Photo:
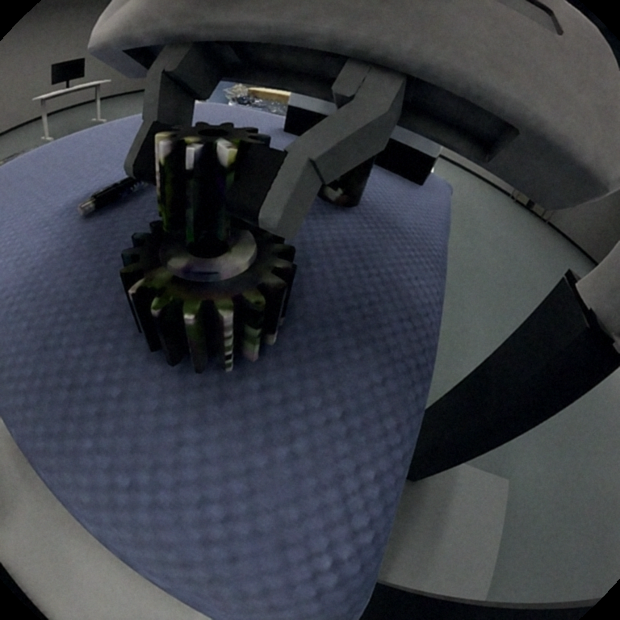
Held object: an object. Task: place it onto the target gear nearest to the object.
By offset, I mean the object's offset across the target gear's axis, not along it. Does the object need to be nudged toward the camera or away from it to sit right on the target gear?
Toward it
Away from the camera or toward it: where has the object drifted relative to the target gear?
Away from it
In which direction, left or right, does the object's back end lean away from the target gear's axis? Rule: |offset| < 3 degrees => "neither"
neither
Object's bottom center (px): [208, 214]
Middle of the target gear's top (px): [208, 242]
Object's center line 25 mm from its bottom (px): [213, 132]
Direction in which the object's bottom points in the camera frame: [-0.23, 0.65, 0.72]
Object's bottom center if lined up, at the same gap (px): [208, 234]
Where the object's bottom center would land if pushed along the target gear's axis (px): [208, 221]
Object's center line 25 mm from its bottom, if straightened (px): [213, 132]
